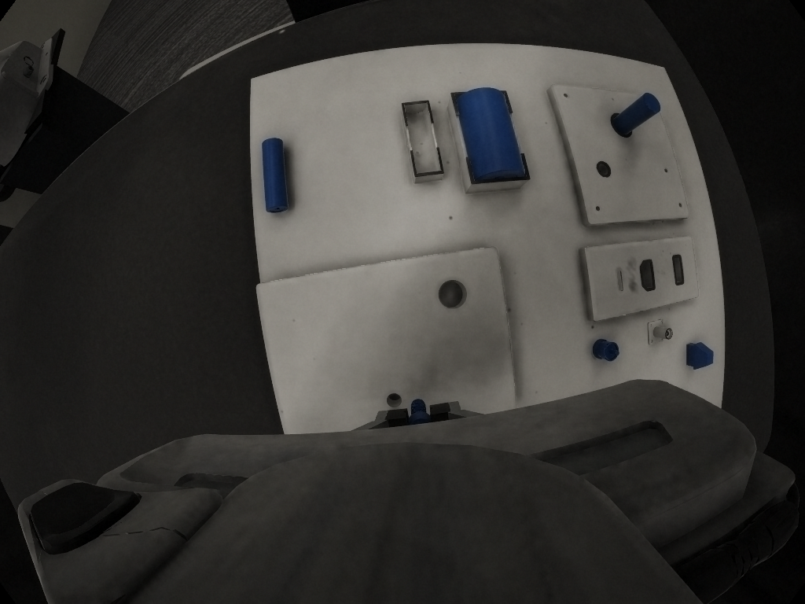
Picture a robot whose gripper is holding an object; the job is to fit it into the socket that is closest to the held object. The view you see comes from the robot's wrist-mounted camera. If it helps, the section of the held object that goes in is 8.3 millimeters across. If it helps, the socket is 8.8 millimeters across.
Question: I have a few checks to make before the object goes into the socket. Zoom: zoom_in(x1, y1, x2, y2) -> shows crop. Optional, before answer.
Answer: zoom_in(350, 350, 450, 450)
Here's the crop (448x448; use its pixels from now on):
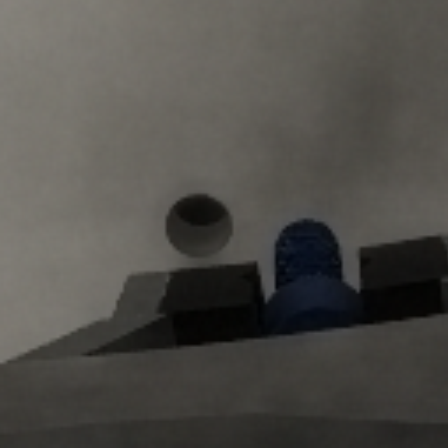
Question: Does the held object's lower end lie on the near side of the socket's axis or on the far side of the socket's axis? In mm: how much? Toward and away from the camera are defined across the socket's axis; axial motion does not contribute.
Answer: 1 mm to the near side
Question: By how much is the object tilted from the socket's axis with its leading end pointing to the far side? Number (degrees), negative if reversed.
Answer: -6
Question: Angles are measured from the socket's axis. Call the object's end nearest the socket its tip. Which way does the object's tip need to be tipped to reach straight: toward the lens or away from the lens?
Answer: Away from the lens, by 6°.
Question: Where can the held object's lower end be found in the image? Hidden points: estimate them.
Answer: (306, 248)
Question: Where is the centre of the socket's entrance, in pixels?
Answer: (198, 226)
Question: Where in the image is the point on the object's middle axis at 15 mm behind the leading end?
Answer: (313, 302)
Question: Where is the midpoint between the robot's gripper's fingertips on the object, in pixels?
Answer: (317, 311)
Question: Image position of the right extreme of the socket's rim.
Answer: (232, 226)
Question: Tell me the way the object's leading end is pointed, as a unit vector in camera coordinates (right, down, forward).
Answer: [-0.01, -0.13, 0.99]
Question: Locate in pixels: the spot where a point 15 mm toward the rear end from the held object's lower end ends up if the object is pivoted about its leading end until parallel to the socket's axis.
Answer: (312, 289)
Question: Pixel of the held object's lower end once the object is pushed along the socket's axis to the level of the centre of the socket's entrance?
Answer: (301, 213)
